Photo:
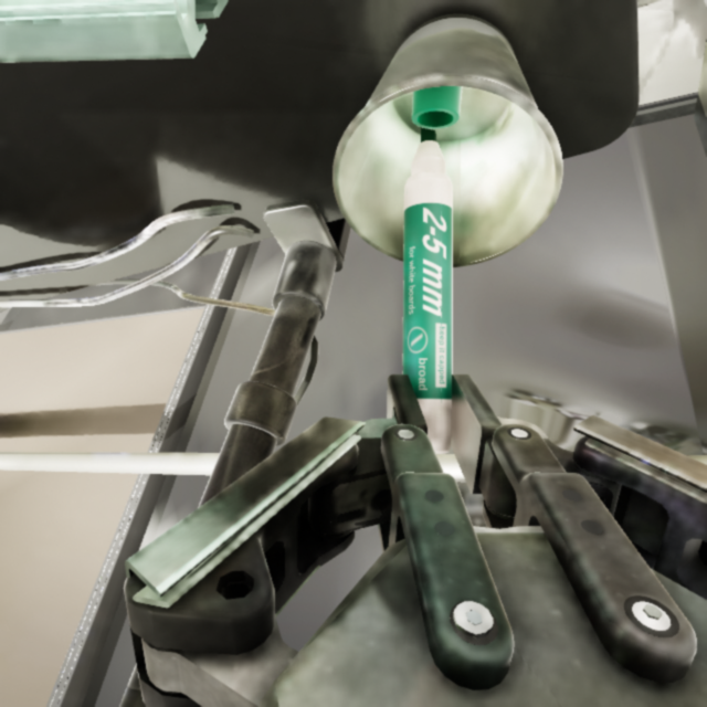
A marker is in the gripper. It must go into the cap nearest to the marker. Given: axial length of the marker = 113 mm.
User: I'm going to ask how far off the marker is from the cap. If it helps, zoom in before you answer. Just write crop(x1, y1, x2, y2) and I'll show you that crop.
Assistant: crop(370, 100, 490, 220)
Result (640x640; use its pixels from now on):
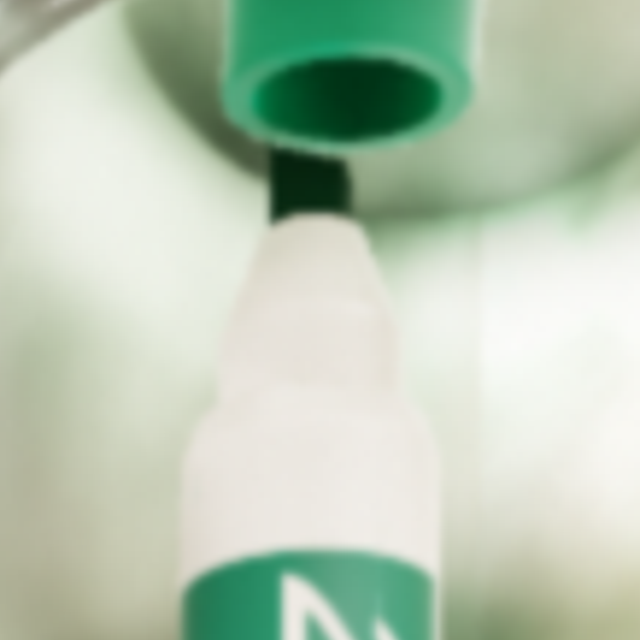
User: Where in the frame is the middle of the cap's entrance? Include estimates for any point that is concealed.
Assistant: [346, 100]
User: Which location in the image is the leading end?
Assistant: [301, 147]
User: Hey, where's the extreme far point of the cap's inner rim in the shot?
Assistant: [344, 141]
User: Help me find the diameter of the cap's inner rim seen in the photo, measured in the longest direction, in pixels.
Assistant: 192 px
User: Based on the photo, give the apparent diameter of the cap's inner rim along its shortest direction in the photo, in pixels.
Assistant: 85 px
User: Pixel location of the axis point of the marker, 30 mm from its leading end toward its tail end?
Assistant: [299, 587]
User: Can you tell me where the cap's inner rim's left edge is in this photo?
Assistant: [250, 101]
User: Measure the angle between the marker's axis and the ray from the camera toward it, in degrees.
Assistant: 61°
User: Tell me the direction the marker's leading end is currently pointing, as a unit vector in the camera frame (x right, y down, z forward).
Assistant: [0.02, -1.00, 0.09]
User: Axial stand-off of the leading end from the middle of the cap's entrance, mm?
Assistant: 1.5 mm
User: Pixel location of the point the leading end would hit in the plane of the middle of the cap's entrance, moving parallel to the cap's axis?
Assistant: [302, 125]
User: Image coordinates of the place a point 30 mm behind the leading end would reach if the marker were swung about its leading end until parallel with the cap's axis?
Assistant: [280, 603]
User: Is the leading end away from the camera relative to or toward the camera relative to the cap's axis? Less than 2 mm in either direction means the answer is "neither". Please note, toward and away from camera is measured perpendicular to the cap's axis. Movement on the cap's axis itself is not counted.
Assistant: Away
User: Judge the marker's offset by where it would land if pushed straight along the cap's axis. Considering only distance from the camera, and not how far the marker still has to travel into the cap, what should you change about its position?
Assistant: Move it closer to the camera
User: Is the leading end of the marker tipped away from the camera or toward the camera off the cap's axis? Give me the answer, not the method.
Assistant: Away
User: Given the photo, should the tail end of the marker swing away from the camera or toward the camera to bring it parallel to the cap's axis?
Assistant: Away
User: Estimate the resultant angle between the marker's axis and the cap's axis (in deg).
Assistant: 7°
